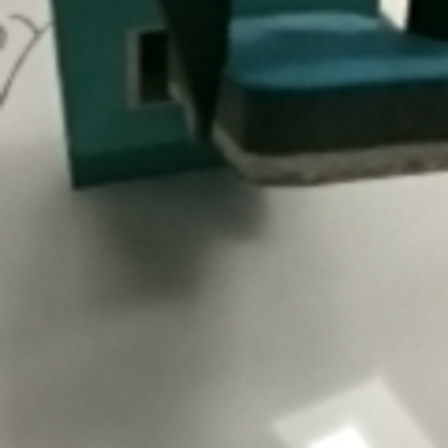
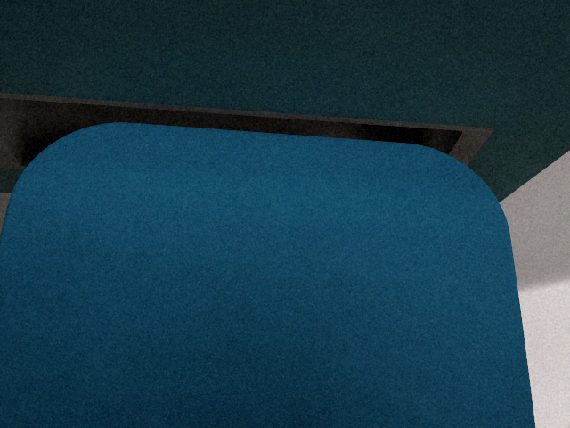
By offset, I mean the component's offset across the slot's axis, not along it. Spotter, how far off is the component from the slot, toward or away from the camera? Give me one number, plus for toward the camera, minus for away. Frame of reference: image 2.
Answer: +2.3 mm
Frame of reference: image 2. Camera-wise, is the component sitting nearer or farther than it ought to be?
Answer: nearer
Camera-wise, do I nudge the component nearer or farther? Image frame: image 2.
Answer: farther
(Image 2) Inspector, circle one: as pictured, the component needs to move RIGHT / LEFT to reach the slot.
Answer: Left
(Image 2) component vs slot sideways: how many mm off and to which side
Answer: 4.8 mm, right
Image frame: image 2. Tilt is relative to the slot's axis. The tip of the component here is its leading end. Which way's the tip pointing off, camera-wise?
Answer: Away from the camera.
